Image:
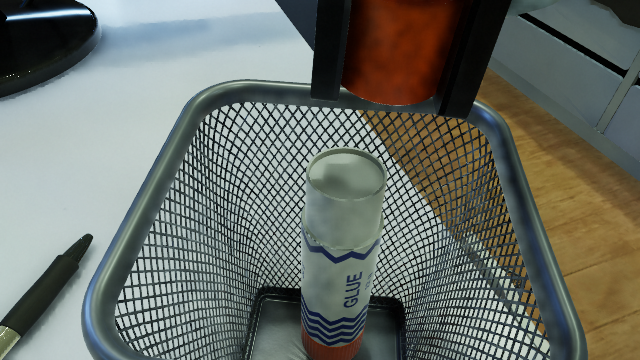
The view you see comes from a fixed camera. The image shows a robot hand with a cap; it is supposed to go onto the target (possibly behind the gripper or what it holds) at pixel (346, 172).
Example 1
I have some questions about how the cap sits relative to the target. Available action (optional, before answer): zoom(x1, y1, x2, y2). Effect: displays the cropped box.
zoom(180, 0, 520, 340)
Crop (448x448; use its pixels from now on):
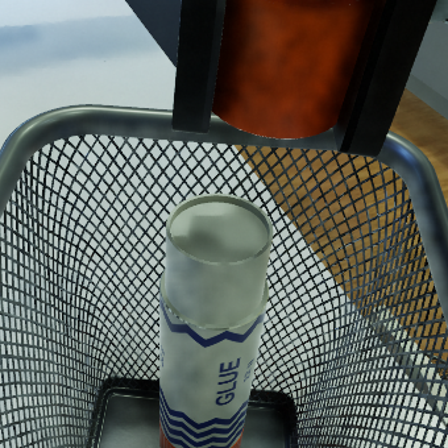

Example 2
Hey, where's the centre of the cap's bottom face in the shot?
(272, 97)

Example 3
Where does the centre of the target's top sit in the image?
(219, 226)

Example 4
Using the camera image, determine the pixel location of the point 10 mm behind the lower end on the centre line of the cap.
(282, 48)

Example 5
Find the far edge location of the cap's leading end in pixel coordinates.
(275, 61)

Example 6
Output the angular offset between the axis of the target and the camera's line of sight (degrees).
48

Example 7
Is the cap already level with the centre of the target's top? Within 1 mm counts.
No

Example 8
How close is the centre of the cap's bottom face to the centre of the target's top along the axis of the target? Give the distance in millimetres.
29 mm

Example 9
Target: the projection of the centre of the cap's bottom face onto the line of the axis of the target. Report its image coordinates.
(230, 111)

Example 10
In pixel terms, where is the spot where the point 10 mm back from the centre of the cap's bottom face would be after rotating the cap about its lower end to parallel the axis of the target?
(279, 47)

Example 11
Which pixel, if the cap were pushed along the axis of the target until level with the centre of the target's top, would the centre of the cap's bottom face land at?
(254, 210)

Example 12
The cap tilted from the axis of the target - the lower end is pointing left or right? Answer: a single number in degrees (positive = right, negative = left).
-3

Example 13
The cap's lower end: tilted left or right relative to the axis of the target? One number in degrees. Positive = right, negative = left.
-3

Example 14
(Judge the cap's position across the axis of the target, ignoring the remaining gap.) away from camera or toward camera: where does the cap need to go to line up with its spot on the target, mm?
toward camera, 7 mm

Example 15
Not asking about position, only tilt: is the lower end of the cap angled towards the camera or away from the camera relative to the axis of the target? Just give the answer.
Away
